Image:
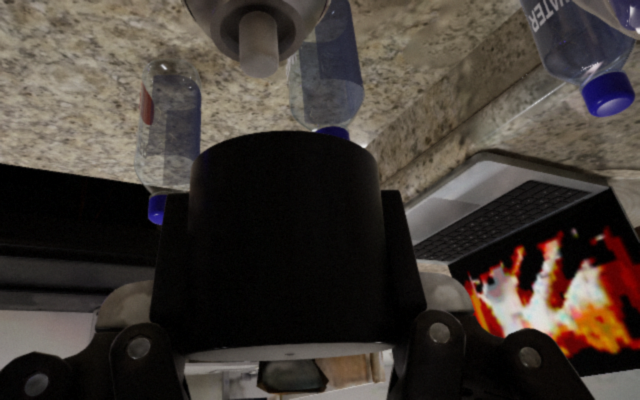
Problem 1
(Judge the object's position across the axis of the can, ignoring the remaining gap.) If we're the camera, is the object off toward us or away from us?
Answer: away from us
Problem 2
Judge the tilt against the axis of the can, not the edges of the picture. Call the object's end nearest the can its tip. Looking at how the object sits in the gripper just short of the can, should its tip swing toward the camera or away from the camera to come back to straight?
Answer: Its tip should swing 3.8° away from the camera.
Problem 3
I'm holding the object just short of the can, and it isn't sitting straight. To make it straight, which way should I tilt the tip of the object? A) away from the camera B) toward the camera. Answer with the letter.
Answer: A
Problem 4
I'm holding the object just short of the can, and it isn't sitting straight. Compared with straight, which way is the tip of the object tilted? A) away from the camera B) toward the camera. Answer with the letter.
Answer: B
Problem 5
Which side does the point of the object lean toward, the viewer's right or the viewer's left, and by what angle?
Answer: The viewer's right, 1.8°
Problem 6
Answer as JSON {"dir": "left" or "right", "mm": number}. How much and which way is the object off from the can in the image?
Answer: {"dir": "right", "mm": 5.8}
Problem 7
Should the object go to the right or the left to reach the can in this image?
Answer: The left
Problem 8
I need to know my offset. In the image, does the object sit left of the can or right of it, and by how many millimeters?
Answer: Right of it, 5.8 mm
